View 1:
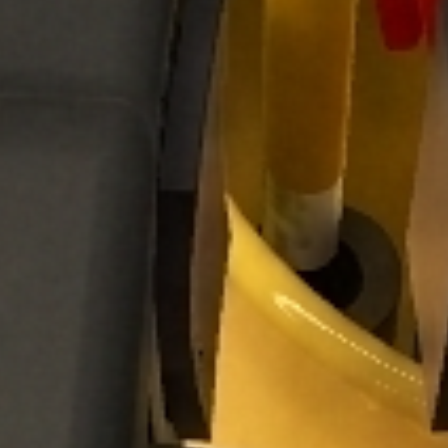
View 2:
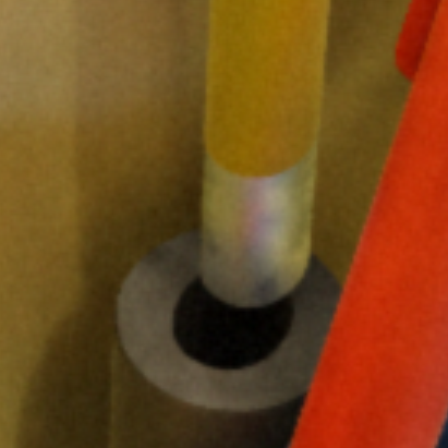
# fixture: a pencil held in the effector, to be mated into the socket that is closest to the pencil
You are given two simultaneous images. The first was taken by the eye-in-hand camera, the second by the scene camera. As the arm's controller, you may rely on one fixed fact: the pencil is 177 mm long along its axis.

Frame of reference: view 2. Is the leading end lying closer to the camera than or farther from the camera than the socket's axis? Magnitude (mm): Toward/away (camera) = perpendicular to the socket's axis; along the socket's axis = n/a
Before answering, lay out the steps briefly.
View 2: leading end at (253, 268), socket at (233, 316)
View 1: leading end at (299, 238), socket at (320, 271)
Let g be the gap along the axis, d the offset away from view 2's camera, and s the offset to the right in view 2
s ≈ 1.1 mm
In view 2 it looks 3.4 mm out along the axis: 0.61 g + 0.79 d = 3.4
In view 1 it looks -2.3 mm across the axis (right is positive): -0.82 d + 0.57 s = -2.3
Solving: g = 1.0 mm, d = 3.6 mm
Answer: Farther, 3.6 mm
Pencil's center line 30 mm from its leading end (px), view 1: (307, 60)
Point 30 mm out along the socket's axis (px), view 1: (334, 94)
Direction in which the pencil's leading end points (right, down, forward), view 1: [-0.06, 0.68, 0.73]
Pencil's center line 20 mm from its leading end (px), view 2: (264, 78)
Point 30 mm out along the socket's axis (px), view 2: (255, 25)
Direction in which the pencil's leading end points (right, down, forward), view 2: [-0.05, 0.63, 0.77]
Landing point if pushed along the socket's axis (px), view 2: (252, 277)
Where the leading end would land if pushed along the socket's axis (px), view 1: (299, 243)
